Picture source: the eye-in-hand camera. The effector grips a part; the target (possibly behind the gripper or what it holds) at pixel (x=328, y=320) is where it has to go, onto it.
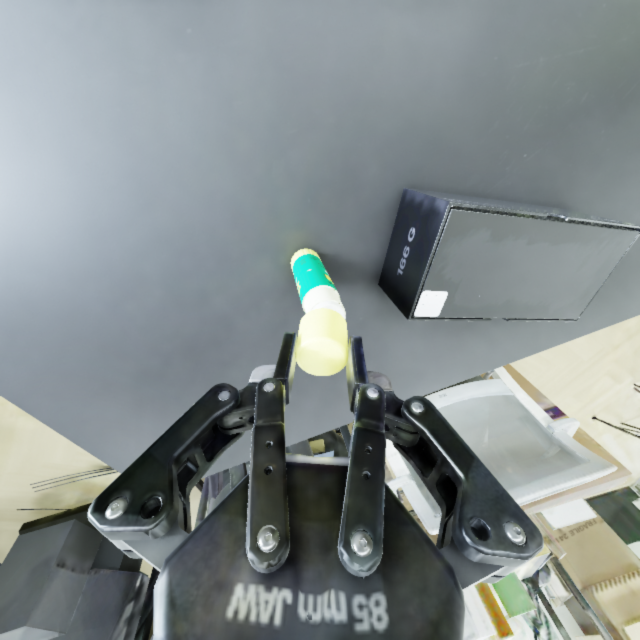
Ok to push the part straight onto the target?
No. Swing the part's tail end 14 deg right, pivoting on its leading end. Shift the part 4.9 mm right and 3.6 mm to the far side. Then slide it straight on.
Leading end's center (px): (323, 327)
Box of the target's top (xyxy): [310, 304, 346, 335]
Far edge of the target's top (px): (333, 333)
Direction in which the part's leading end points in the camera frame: [0.04, -0.60, 0.80]
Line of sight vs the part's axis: 38 deg
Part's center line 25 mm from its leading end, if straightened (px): (331, 351)
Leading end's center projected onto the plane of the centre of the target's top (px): (320, 318)
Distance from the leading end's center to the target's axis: 6.1 mm
